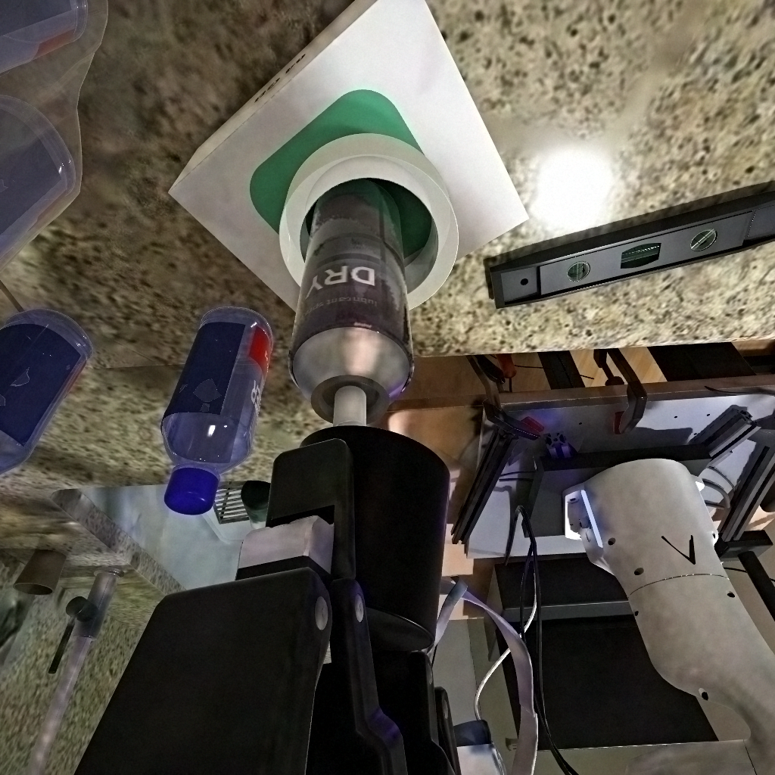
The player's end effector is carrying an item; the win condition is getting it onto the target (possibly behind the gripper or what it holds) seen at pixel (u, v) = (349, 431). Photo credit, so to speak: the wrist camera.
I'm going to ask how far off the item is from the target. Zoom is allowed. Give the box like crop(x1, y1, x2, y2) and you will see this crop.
crop(250, 340, 520, 610)
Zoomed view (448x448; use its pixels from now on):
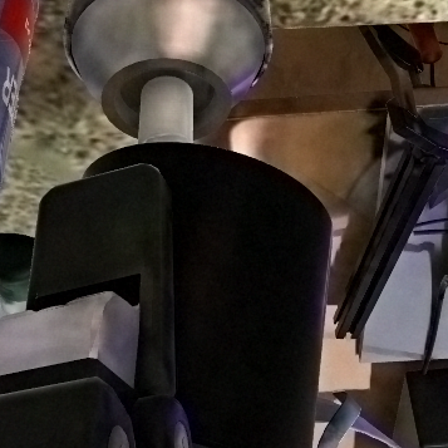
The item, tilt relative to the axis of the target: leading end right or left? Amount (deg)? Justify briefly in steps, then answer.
Leading end at [204, 217]
20 mm back along its center line: [183, 312]
If it were straight, that would be at [205, 312]
The difference has a component of 22.2 px left
At about 5.48 px/mm, that's 22.2 / 5.48 = 4.1 mm
Its rear end leans asin(4.1 / 20) = 12° that way, so its leading end points right
Answer: right, 12°
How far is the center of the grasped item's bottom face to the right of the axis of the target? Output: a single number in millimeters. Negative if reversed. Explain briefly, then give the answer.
Leading end at [204, 217], target at [165, 152]
Gap along the axis ≈ 17.5 mm
Pushed straight on, it lands at [204, 148]
Its miss has a component of 39.0 px right
Scale that way ≈ 4.62 px/mm
Offset = 39.0 / 4.62 = 8.4 mm
Answer: 8.4
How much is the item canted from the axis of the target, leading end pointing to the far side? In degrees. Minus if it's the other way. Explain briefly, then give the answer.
If it were straight, the item would be seen about 58° from end-on
It's seen about 61° from end-on
Its rear end leans 61 - 58 = 3° to the far side, so its leading end points to the near side
Answer: -3
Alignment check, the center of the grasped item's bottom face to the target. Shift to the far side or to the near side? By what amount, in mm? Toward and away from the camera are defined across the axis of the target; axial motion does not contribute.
far side, 1.8 mm
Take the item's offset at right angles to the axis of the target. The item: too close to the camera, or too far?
Too close
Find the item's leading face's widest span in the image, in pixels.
258 px
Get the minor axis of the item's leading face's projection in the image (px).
128 px
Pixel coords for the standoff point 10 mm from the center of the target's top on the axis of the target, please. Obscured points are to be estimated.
[163, 191]
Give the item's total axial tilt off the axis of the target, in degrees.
12°
